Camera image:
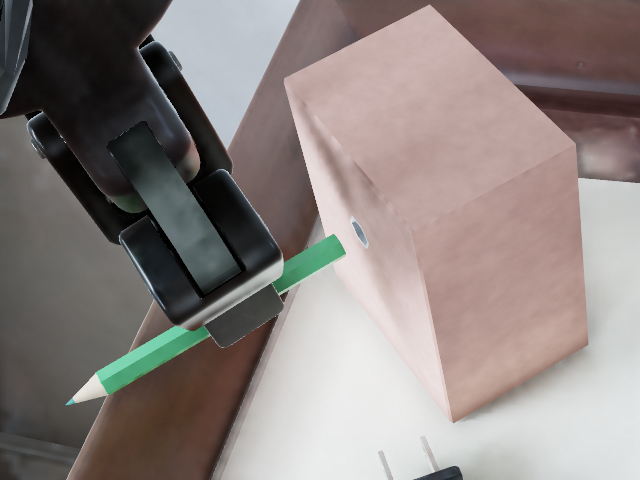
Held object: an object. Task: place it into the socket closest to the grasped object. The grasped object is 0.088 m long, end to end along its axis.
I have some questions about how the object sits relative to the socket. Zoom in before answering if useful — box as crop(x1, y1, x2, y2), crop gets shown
crop(260, 200, 390, 330)
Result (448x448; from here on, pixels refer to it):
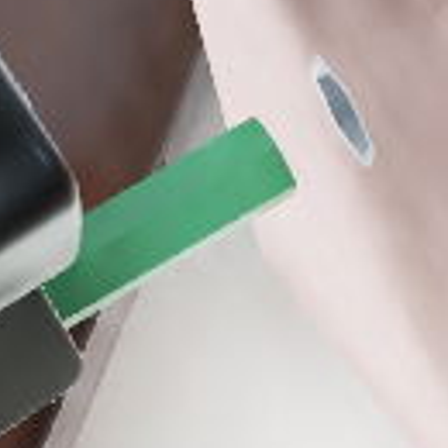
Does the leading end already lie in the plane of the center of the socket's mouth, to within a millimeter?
no
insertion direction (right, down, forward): [0.86, -0.46, 0.20]
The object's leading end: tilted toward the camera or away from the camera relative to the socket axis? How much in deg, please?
toward, 5°
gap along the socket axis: 6.0 mm
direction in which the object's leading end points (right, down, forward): [0.86, -0.50, 0.11]
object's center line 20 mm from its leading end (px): (67, 276)
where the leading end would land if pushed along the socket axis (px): (340, 119)
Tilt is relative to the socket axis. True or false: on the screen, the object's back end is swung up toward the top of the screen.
False
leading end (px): (277, 153)
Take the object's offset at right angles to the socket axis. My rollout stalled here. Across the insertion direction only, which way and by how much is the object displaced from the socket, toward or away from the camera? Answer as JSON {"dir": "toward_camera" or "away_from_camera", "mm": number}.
{"dir": "away_from_camera", "mm": 2.0}
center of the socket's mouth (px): (342, 111)
